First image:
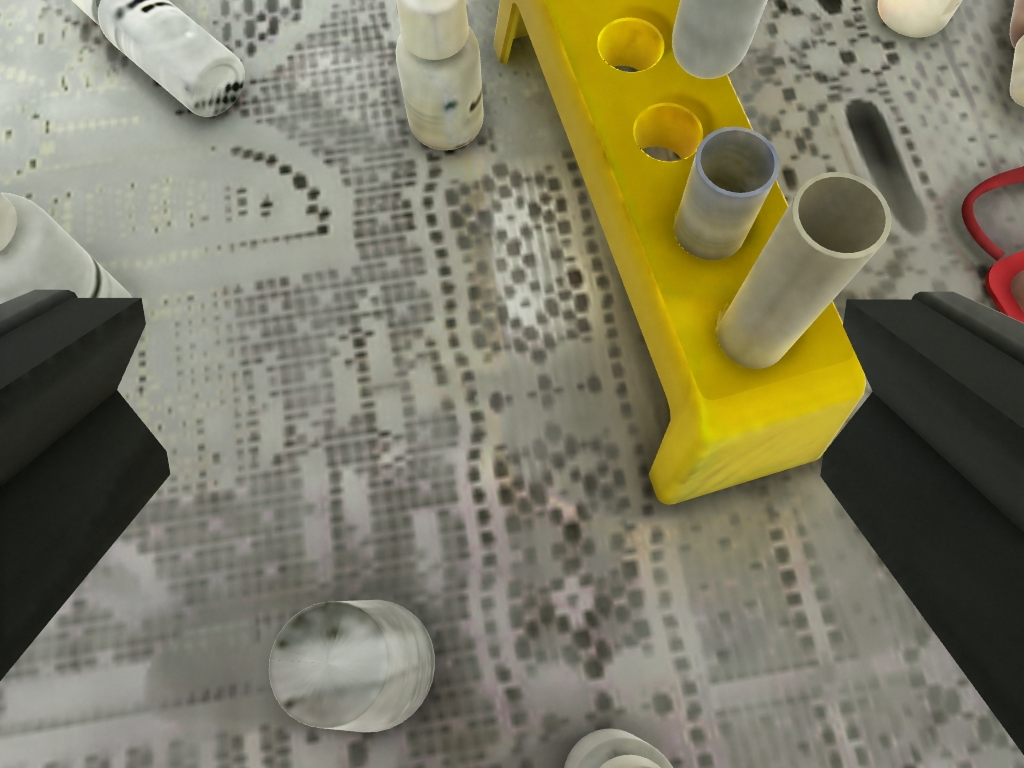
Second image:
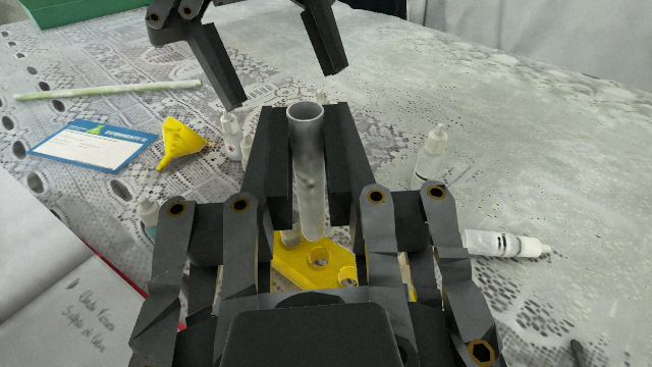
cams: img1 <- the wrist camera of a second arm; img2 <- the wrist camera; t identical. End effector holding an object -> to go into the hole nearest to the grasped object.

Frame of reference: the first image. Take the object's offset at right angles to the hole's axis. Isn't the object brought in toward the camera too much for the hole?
Yes

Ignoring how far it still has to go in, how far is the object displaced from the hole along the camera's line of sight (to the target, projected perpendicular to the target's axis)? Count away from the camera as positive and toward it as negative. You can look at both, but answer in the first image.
-0.8 mm

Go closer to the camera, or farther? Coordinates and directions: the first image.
Farther.

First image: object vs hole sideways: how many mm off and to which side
3.2 mm, right

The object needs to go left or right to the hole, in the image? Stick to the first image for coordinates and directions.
Left

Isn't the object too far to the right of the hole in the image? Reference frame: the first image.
Yes
